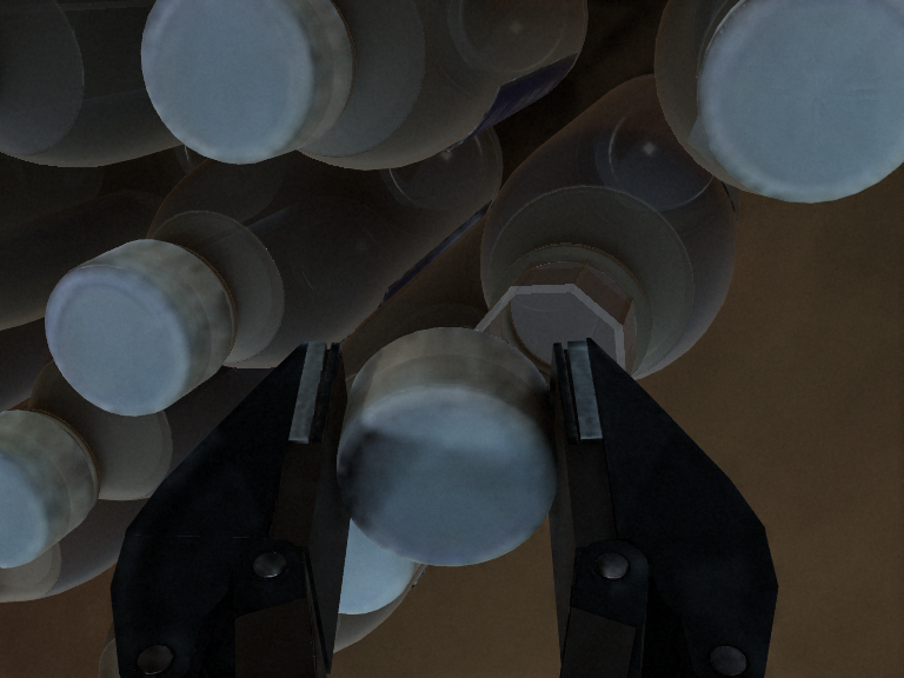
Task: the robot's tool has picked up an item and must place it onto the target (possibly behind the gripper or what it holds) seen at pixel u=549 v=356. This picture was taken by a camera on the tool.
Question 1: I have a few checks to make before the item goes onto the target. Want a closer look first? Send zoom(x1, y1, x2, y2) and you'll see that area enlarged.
zoom(260, 168, 770, 678)
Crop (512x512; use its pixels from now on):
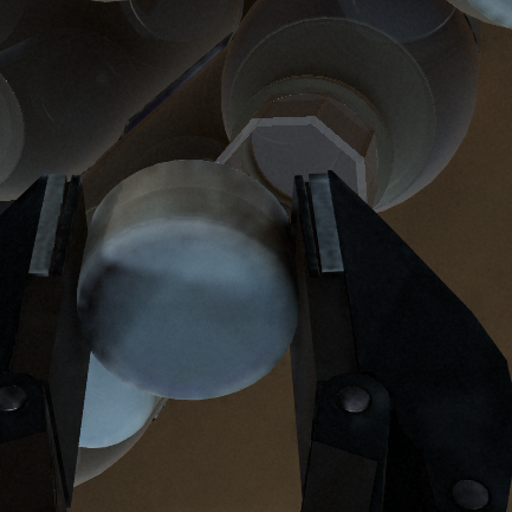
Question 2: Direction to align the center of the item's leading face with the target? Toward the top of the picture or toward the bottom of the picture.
Up
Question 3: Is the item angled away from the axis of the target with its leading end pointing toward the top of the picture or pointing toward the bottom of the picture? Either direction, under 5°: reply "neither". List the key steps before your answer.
Leading end at (190, 248)
10 mm back along its center line: (189, 286)
If it were straight, that would be at (170, 277)
The difference has a component of 7.8 px toward the bottom of the picture
At about 6.06 px/mm, that's 7.8 / 6.06 = 1.3 mm
Its rear end leans asin(1.3 / 10) = 7° that way, so its leading end points toward the top of the picture
Answer: Up
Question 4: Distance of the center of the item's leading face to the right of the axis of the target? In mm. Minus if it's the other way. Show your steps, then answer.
Leading end at (190, 248), target at (290, 189)
Gap along the axis ≈ 16.8 mm
Pushed straight on, it lands at (219, 207)
Its miss has a component of 70.9 px left
Scale that way ≈ 5.8 px/mm
Offset = 70.9 / 5.8 = 12.2 mm
Answer: -12.2
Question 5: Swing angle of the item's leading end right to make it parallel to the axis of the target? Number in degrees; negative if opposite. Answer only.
15
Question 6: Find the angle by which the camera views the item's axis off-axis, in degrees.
33°
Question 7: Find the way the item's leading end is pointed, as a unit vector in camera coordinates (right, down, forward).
[0.03, -0.48, 0.88]
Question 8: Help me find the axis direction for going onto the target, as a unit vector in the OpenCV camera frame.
[0.29, -0.35, 0.89]
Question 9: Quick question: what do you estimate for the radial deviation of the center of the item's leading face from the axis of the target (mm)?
13.2 mm
